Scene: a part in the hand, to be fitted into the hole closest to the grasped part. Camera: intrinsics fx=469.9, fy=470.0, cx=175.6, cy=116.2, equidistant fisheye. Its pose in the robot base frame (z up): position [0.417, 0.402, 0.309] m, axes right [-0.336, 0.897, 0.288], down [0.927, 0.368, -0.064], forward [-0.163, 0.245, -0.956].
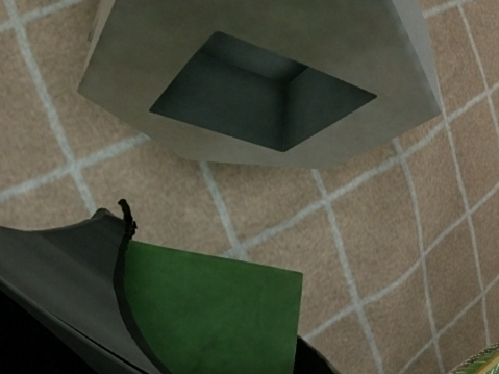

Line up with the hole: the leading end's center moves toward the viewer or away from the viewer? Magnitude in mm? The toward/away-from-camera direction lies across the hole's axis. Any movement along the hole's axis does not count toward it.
5.1 mm toward

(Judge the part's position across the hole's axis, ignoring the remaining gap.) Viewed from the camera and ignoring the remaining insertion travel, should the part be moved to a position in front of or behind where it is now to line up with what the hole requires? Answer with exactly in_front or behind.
in_front

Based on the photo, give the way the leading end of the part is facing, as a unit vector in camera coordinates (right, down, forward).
[0.15, -0.89, 0.44]

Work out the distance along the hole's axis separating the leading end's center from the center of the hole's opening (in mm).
33.5

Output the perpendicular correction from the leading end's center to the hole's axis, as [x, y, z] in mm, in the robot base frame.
[-3.7, 7.9, 8.7]

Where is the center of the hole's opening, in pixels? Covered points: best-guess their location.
(256, 103)

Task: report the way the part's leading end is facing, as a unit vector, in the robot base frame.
[-0.94, -0.09, -0.32]

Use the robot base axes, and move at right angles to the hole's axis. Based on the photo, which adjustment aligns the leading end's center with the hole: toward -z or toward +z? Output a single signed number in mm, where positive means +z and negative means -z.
8.7

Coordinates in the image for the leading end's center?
(180, 261)

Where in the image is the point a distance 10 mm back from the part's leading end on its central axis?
(172, 311)

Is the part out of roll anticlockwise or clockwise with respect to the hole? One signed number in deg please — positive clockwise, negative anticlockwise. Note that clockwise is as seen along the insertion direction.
0

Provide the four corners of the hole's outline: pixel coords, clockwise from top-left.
(213, 29), (379, 95), (283, 152), (147, 111)

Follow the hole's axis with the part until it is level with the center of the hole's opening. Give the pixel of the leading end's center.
(202, 109)

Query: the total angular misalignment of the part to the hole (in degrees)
0
